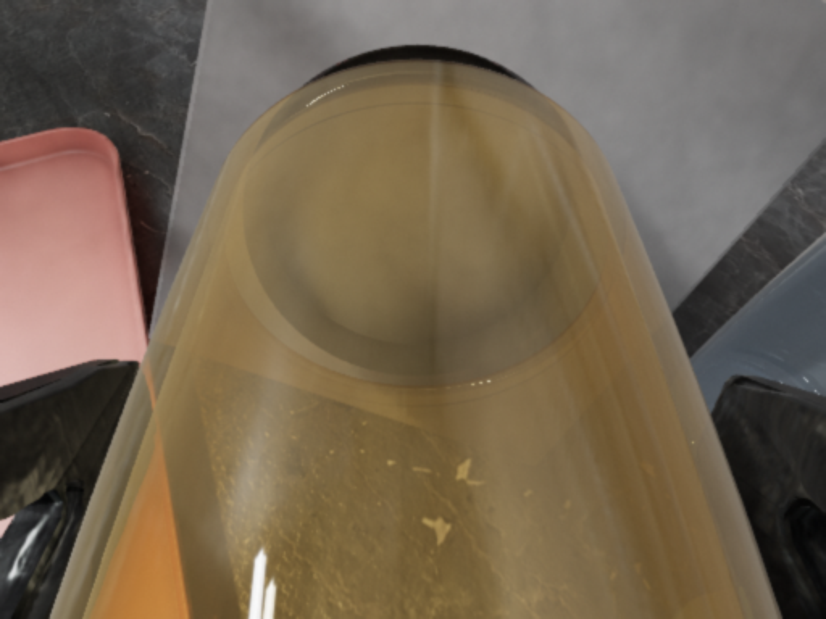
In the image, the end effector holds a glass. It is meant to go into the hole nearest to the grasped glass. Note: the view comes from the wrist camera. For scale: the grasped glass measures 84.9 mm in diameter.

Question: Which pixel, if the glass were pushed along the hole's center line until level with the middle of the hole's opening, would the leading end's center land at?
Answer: [415, 242]

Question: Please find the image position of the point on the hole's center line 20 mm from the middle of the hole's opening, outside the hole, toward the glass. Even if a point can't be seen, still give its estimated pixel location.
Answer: [416, 280]

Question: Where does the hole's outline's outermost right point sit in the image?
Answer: [588, 244]

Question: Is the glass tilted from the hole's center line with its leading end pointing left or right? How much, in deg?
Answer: 0°

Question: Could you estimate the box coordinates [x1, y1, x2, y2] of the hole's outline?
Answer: [242, 45, 590, 375]

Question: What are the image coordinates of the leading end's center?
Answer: [415, 274]

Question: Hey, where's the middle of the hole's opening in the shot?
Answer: [416, 243]

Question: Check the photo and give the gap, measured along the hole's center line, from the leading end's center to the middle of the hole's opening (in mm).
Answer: 18

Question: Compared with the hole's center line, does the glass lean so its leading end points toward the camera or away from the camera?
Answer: toward

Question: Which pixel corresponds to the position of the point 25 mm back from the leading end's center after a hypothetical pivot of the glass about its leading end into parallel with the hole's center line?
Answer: [415, 341]

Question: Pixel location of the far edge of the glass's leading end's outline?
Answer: [415, 390]

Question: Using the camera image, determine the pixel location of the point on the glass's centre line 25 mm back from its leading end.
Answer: [415, 365]
